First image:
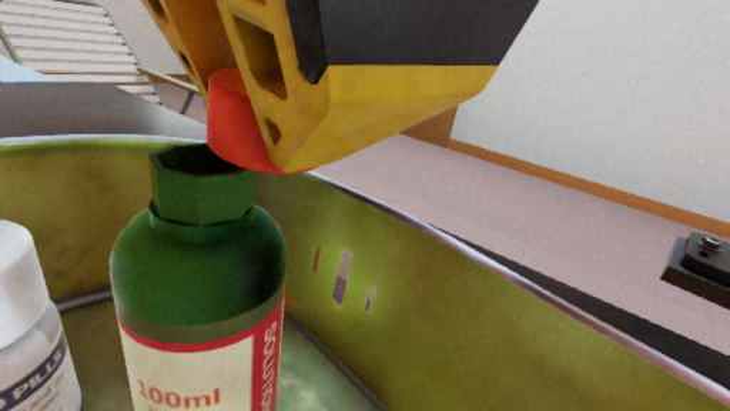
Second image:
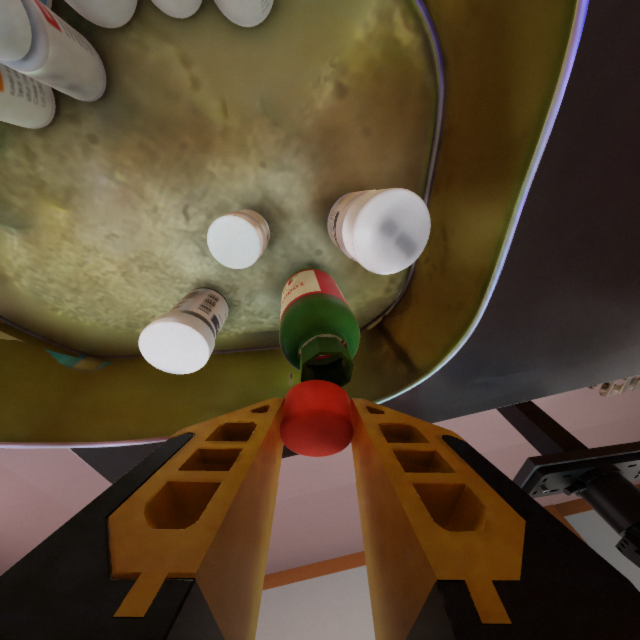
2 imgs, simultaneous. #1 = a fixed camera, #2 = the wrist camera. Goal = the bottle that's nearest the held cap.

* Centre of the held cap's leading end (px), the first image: (268, 147)
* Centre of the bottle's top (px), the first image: (204, 158)
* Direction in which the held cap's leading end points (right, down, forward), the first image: [-0.25, 0.83, 0.49]
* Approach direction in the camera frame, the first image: [-0.16, 0.89, 0.43]
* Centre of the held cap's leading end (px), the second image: (316, 403)
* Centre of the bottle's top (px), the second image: (326, 373)
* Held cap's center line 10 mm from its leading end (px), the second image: (316, 424)
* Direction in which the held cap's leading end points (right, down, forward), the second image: [0.00, -0.48, 0.88]
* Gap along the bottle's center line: 2.6 mm
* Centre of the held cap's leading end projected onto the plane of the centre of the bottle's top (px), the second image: (316, 398)
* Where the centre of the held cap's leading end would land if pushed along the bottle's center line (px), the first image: (268, 157)
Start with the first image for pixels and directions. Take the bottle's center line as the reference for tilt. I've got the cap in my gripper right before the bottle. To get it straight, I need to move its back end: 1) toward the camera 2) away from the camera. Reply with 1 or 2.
2
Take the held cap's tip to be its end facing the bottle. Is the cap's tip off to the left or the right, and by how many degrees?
The left, 4°
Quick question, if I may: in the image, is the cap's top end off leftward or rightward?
It is off 4° rightward.
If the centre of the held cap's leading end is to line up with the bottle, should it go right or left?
Left
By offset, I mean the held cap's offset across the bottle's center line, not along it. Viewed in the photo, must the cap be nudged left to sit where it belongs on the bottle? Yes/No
Yes
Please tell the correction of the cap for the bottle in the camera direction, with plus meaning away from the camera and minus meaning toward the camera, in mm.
-2.1 mm
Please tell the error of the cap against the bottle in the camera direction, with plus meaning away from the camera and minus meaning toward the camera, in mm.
+2.1 mm
